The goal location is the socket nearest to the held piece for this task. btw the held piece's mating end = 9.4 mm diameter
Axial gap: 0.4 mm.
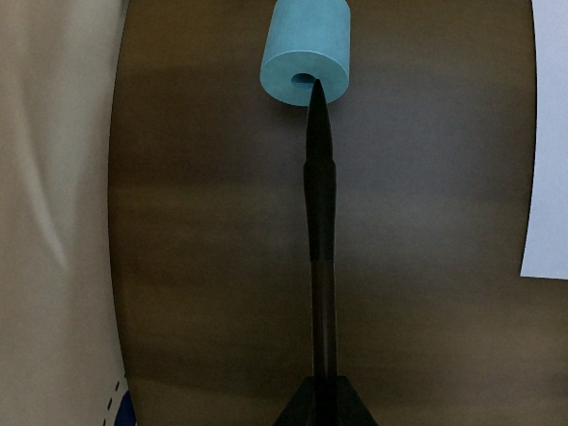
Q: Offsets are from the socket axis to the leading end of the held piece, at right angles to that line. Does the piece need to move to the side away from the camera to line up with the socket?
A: Yes

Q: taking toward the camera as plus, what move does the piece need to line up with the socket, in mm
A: -2.7 mm

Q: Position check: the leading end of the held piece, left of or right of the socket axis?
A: Right

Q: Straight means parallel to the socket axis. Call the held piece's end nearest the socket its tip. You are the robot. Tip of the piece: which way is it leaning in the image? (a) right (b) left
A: b

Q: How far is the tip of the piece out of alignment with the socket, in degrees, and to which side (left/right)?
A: 5 degrees, left

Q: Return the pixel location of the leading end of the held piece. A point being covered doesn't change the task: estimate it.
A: (317, 79)

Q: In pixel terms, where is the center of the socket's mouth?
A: (303, 81)

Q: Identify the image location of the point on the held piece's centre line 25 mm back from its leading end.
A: (318, 131)

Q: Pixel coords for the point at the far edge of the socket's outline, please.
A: (303, 89)

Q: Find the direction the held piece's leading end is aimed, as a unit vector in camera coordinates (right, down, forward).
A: [-0.03, -0.99, 0.17]

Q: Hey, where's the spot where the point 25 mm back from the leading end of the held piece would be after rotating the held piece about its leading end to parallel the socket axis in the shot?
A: (313, 130)

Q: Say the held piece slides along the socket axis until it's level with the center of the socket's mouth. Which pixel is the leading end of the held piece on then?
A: (317, 78)

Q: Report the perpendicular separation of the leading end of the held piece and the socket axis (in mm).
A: 5.9
